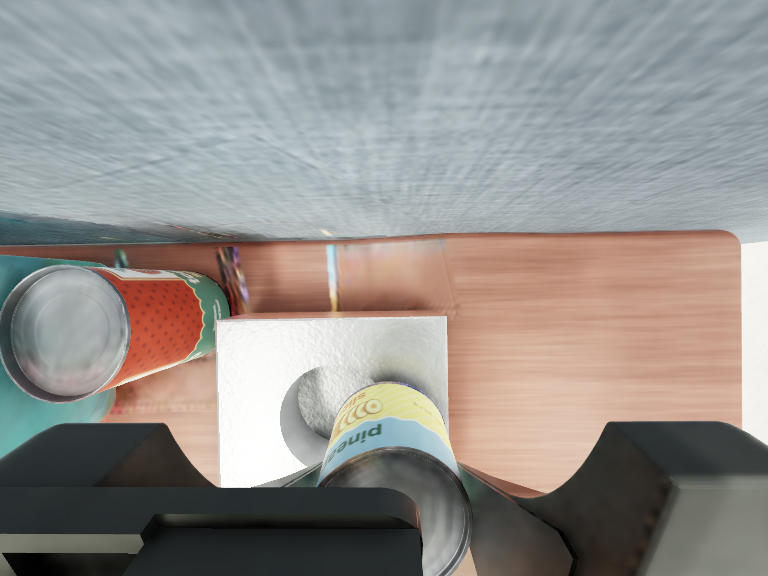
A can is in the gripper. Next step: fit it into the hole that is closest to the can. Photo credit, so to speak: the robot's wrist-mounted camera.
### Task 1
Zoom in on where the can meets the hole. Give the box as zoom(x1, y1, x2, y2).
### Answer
zoom(170, 156, 590, 576)
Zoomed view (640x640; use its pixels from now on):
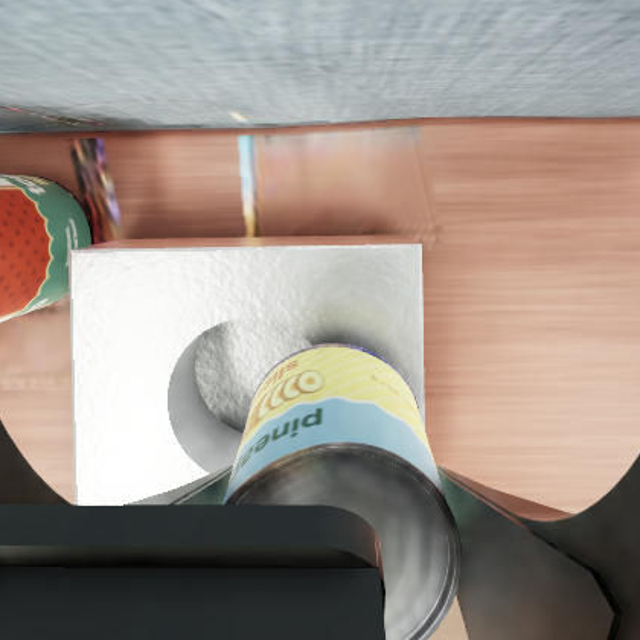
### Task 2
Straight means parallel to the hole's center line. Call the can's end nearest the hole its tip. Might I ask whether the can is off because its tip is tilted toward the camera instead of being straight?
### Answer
Yes
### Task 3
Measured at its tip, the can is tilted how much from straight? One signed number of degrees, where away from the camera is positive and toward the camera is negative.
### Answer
-7°
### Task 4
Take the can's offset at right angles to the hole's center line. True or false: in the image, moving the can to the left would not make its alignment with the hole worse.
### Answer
True
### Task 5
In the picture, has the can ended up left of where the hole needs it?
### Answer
No
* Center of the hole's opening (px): [249, 401]
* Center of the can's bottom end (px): [334, 424]
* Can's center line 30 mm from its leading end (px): [333, 487]
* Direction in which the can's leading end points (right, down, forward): [0.02, -0.14, 0.99]
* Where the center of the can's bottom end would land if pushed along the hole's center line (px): [334, 417]
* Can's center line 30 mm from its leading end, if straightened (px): [333, 475]
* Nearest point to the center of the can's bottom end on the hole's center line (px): [247, 407]
